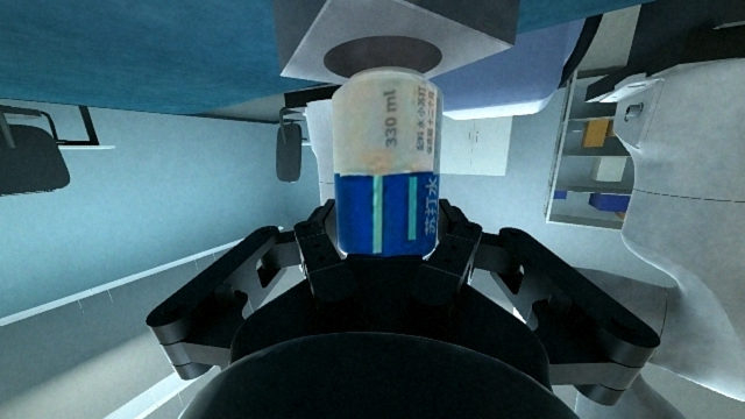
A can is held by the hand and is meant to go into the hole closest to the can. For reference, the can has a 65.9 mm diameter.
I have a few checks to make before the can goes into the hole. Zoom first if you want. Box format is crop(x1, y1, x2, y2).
crop(240, 0, 620, 380)
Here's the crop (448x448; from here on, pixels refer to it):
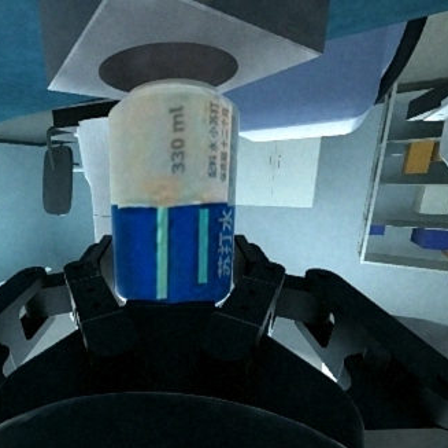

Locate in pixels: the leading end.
(173, 99)

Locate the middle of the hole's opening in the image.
(167, 75)

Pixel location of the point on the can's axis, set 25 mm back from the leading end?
(172, 151)

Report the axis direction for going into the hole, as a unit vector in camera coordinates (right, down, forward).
[-0.02, -0.97, -0.26]

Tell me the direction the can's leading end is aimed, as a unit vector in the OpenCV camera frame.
[0.00, -0.99, -0.17]

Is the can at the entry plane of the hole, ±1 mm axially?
no

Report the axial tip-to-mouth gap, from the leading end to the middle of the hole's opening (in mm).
10.3 mm

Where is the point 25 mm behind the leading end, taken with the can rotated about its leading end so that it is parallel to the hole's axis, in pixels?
(173, 151)

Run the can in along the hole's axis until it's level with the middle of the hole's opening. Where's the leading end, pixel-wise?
(173, 76)

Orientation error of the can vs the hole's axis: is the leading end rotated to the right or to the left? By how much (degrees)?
right, 1°

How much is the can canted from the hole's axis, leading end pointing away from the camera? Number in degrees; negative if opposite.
+5

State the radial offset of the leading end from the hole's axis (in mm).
3.1 mm
